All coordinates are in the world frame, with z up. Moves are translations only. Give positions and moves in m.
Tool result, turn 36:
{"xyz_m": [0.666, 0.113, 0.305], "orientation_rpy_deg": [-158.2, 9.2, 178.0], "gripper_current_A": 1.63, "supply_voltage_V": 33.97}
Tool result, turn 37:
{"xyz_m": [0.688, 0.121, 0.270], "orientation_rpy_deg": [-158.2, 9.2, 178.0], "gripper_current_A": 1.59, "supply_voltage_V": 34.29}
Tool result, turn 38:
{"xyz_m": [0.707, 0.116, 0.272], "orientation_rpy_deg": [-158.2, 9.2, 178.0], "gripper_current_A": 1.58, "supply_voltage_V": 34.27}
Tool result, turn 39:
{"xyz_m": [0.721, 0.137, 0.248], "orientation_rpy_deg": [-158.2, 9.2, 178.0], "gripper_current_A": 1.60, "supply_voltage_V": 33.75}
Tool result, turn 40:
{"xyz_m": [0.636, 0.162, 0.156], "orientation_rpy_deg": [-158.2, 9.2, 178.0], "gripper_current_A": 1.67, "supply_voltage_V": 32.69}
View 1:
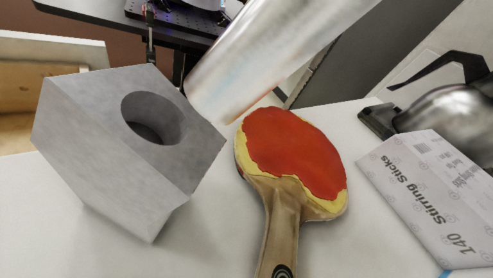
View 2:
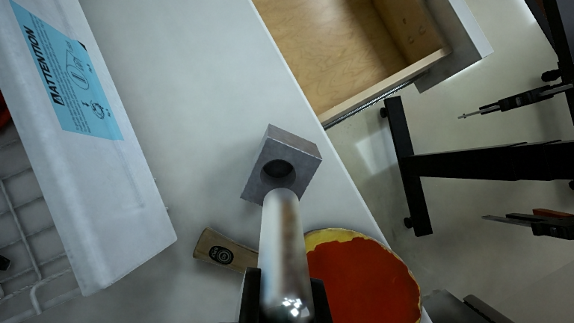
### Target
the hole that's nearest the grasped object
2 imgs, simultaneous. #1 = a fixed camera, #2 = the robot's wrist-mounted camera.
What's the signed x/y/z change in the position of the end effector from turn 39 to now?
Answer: [-0.085, 0.025, -0.092]
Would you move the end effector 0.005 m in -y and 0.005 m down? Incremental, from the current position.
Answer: [0.000, -0.005, -0.005]
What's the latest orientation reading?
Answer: [-158.2, 9.2, 178.0]
